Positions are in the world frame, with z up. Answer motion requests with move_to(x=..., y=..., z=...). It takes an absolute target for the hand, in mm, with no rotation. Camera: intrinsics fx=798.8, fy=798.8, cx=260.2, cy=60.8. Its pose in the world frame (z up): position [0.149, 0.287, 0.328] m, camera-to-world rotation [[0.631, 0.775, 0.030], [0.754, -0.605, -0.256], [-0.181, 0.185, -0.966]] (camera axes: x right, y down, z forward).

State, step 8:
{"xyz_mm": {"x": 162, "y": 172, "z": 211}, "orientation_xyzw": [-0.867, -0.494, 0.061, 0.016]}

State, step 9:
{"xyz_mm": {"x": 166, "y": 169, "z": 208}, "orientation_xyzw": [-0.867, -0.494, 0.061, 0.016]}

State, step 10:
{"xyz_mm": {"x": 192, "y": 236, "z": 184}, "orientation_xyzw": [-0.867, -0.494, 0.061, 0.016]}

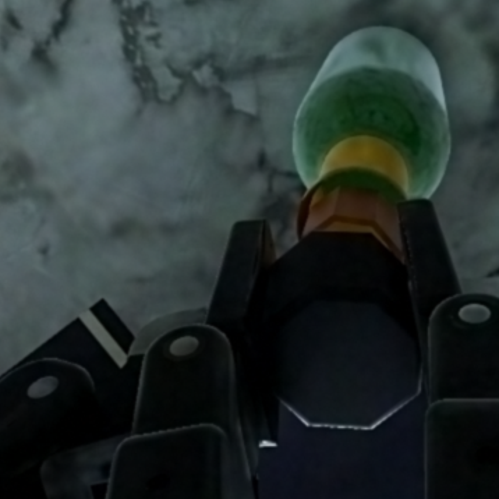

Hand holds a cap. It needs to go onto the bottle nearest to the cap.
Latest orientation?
[-0.867, -0.494, 0.061, 0.016]
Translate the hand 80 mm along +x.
move_to(x=272, y=236, z=184)
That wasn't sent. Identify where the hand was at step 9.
{"x": 166, "y": 169, "z": 208}
